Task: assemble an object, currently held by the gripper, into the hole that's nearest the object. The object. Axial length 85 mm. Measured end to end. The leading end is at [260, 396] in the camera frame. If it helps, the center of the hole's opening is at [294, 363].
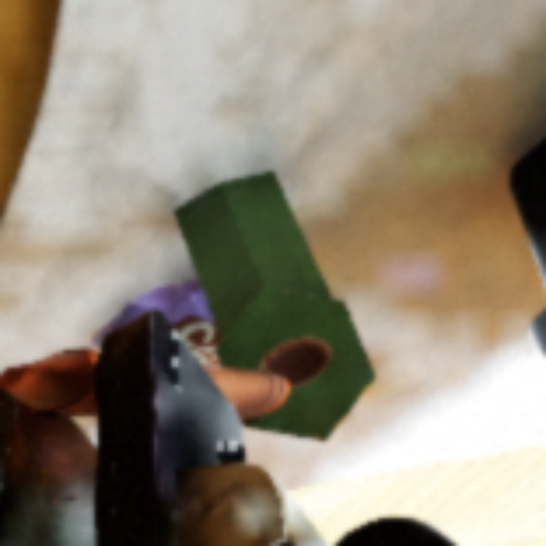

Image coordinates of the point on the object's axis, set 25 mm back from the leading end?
[209, 392]
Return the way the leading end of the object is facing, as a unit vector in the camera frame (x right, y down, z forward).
[0.43, 0.22, 0.87]
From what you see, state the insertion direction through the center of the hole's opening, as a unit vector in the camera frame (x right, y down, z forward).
[0.17, 0.22, 0.96]
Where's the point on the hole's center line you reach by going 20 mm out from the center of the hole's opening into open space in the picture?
[291, 359]
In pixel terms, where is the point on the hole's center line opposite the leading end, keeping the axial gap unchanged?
[292, 361]
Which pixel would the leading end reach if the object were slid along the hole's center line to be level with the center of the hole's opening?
[263, 396]
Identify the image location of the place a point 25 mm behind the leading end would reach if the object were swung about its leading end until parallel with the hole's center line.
[252, 395]
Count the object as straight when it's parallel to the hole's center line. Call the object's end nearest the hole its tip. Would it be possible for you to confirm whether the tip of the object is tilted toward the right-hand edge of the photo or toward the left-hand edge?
It is tilted toward the right-hand edge.
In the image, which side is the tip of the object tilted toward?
Right
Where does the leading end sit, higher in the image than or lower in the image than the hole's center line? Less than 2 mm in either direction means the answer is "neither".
Lower
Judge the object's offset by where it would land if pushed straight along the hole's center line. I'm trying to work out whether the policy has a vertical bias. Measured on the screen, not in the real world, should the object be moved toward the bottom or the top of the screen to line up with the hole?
Top
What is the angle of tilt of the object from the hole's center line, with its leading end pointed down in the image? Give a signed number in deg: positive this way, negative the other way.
1
